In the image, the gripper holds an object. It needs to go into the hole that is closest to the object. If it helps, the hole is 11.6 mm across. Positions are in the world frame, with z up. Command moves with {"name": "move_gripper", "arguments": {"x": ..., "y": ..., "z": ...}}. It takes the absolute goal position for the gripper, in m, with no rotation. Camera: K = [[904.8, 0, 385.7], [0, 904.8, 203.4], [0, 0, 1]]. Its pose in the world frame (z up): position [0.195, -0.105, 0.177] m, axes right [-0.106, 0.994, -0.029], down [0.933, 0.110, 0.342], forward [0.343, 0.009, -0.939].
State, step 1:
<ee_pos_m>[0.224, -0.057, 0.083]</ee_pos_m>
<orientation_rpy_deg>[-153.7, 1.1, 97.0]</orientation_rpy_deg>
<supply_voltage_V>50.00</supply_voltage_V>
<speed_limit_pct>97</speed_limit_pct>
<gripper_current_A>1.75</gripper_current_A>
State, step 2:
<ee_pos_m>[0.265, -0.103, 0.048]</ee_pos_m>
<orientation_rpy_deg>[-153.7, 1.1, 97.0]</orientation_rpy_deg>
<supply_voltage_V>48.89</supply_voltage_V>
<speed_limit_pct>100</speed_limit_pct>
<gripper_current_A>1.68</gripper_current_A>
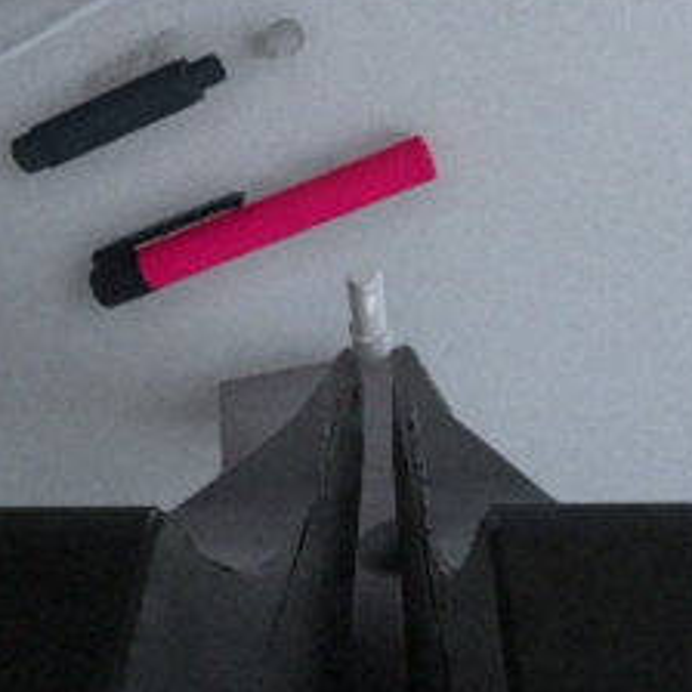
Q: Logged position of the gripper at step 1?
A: [0.224, -0.057, 0.083]
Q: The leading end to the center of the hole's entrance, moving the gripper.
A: {"name": "move_gripper", "arguments": {"x": 0.294, "y": -0.096, "z": 0.056}}
